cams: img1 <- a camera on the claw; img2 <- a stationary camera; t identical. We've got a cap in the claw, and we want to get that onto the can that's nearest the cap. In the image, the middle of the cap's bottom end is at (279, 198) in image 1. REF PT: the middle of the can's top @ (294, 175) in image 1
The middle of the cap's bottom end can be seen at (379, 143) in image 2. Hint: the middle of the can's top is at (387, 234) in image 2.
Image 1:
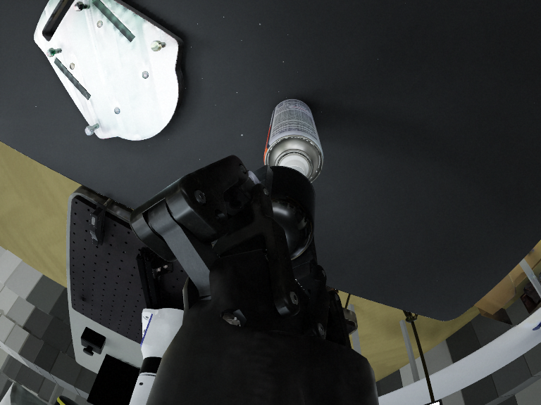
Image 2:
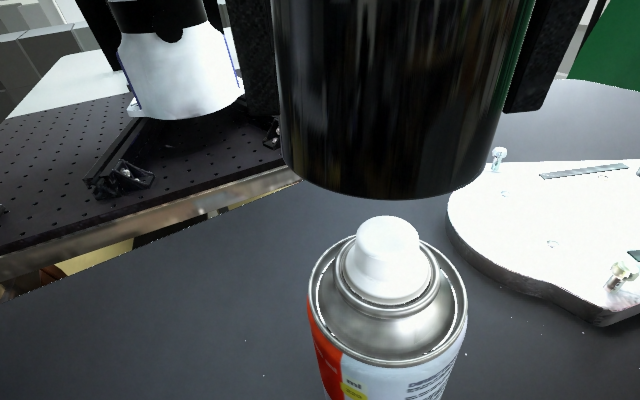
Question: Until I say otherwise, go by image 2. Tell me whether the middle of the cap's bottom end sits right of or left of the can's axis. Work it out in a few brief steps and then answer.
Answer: Leading end at (379, 143), can at (387, 234)
Gap along the axis ≈ 21.3 mm
Pushed straight on, it lands at (377, 204)
Its miss has a component of 10.6 px left
Scale that way ≈ 3.44 px/mm
Offset = 10.6 / 3.44 = 3.1 mm
Answer: Left
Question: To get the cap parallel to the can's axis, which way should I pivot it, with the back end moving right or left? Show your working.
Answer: Leading end at (379, 143)
30 mm back along its center line: (391, 16)
If it were straight, that would be at (382, 17)
The difference has a component of 9.2 px right
At about 4.81 px/mm, that's 9.2 / 4.81 = 1.9 mm
Its back end leans asin(1.9 / 30) = 4° that way, so its leading end points left
Answer: Left
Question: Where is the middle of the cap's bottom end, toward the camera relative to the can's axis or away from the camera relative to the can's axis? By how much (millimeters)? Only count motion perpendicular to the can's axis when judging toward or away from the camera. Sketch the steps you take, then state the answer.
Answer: Image 2: leading end at (379, 143), can at (387, 234)
Image 1: leading end at (279, 198), can at (294, 175)
Let g be the gap along the axis, d the offset away from image 2's camera, and s the offset to the right in image 2
s ≈ -3.1 mm
In image 2 it looks 24.2 mm out along the axis: 0.71 g + 0.71 d + 0.02 s = 24.2
In image 1 it looks -11.2 mm across the axis (right is positive): -0.94 d - 0.34 s = -11.2
Solving: g = 21.1 mm, d = 13.0 mm
Answer: Away, 13.0 mm
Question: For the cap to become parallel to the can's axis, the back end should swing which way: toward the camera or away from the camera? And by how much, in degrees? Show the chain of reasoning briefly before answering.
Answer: If it were straight, the cap would be seen about 61° from end-on
It's seen about 65° from end-on
Its back end leans 65 - 61 = 4° away from the camera, so its leading end points toward the camera
Answer: Toward, 4°
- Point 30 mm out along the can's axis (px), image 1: (294, 196)
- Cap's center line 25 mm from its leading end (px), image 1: (275, 217)
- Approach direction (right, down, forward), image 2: [0.09, 0.78, 0.62]
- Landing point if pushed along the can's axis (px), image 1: (280, 184)
